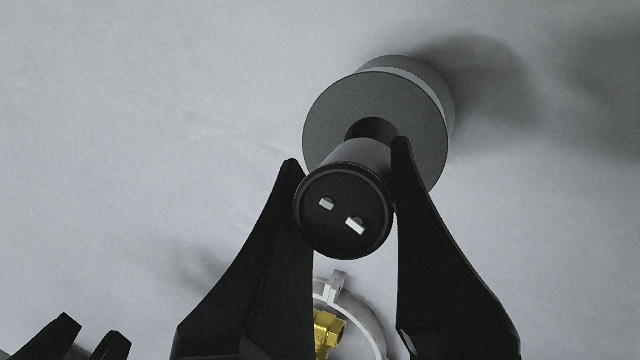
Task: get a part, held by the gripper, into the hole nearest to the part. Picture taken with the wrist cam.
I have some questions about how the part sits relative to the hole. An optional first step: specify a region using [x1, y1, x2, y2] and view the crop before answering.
[290, 40, 490, 240]
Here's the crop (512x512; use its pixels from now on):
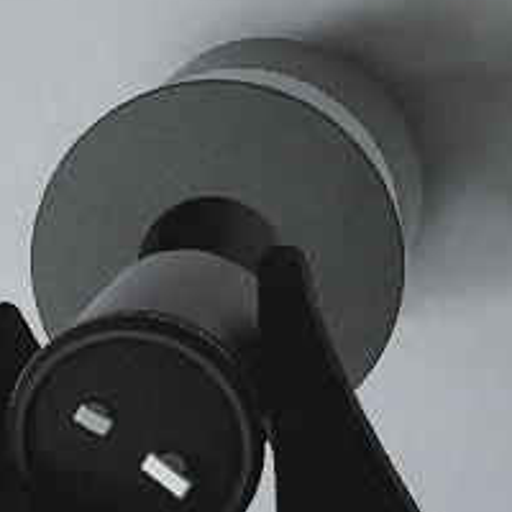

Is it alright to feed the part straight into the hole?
Not yet. Move the part 4 mm left and 2 mm down in the image. Then push it straight in.

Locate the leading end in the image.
[188, 344]

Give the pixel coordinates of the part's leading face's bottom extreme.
[186, 436]

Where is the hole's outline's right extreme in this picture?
[287, 274]

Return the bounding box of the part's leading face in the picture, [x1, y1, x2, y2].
[93, 248, 286, 436]

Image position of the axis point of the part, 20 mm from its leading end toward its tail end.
[166, 384]

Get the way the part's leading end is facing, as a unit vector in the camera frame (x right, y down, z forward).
[0.23, -0.26, 0.94]

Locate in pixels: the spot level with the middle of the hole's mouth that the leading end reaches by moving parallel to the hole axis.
[233, 260]
